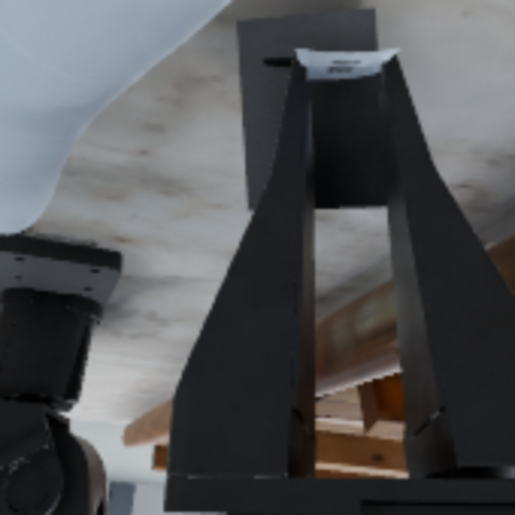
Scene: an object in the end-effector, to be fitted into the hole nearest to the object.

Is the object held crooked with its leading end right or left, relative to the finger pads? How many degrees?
2 degrees left

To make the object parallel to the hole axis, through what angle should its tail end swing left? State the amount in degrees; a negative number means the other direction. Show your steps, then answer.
Leading end at [342, 77]
30 mm back along its center line: [349, 58]
If it were straight, that would be at [327, 72]
The difference has a component of 21.3 px right
At about 5.14 px/mm, that's 21.3 / 5.14 = 4.1 mm
Its tail end leans asin(4.1 / 30) = 8° that way, so its leading end points left
Answer: 8

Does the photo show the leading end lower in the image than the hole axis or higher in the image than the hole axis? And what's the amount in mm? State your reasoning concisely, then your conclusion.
Leading end at [342, 77], hole at [301, 61]
Gap along the axis ≈ 0.9 mm
Pushed straight in, it lands at [342, 77]
Its miss has a component of 16.1 px down in the image
Scale that way ≈ 4.13 px/mm
Offset = 16.1 / 4.13 = 3.9 mm
Answer: 3.9 mm lower

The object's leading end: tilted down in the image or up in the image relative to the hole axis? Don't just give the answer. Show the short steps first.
Leading end at [342, 77]
30 mm back along its center line: [349, 58]
If it were straight, that would be at [327, 72]
The difference has a component of 13.9 px up in the image
At about 5.12 px/mm, that's 13.9 / 5.12 = 2.7 mm
Its tail end leans asin(2.7 / 30) = 5° that way, so its leading end points down in the image
Answer: down
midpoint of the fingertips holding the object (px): [347, 67]
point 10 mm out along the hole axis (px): [294, 59]
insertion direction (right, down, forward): [0.22, 0.01, 0.98]
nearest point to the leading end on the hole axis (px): [301, 61]
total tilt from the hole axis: 9 degrees
